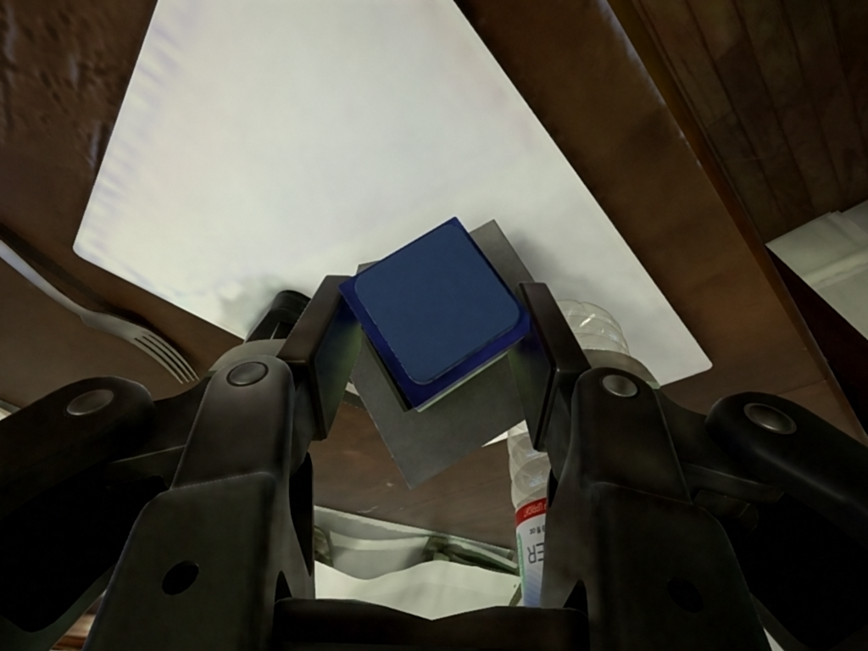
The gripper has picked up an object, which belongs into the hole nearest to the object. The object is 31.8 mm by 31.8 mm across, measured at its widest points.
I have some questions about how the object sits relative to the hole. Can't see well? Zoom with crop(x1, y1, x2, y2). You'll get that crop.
crop(290, 210, 570, 490)
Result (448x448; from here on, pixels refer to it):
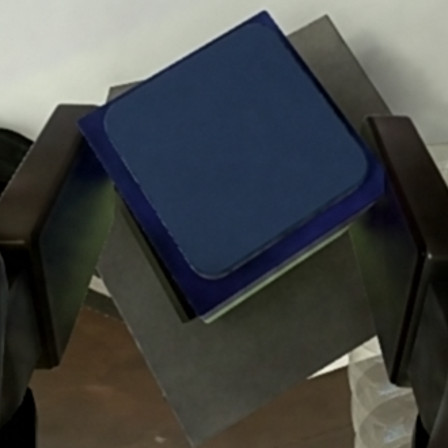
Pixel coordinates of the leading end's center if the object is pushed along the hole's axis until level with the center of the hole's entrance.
(231, 211)
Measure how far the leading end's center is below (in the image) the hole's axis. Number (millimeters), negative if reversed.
0.6
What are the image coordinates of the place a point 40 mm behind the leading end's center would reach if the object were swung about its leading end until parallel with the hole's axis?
(235, 167)
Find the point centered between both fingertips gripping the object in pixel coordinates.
(234, 159)
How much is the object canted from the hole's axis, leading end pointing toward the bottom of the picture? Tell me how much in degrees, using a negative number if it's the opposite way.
4
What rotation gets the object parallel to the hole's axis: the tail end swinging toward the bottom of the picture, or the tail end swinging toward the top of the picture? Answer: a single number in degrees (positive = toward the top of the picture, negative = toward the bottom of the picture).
-4
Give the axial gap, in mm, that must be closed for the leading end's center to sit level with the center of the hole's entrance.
Hard to tell when looking along the axis: probably 0 to 5 mm. A side view would help.
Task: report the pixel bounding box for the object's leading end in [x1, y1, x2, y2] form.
[120, 106, 343, 324]
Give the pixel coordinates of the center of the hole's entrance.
(215, 208)
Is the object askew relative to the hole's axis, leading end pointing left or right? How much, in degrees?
0°
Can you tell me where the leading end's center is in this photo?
(231, 210)
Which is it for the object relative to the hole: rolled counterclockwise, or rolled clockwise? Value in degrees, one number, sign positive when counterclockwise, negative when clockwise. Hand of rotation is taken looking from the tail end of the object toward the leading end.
3
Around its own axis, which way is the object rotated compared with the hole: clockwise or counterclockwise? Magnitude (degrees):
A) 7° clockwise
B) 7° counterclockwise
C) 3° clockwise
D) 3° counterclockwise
D
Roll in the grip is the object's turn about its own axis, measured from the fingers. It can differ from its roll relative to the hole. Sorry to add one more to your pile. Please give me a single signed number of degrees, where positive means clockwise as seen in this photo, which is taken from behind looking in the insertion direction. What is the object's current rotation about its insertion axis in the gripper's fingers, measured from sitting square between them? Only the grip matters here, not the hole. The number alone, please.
-35
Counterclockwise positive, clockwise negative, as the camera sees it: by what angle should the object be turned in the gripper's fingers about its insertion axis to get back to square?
-35°
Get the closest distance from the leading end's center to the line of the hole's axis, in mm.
3.3 mm
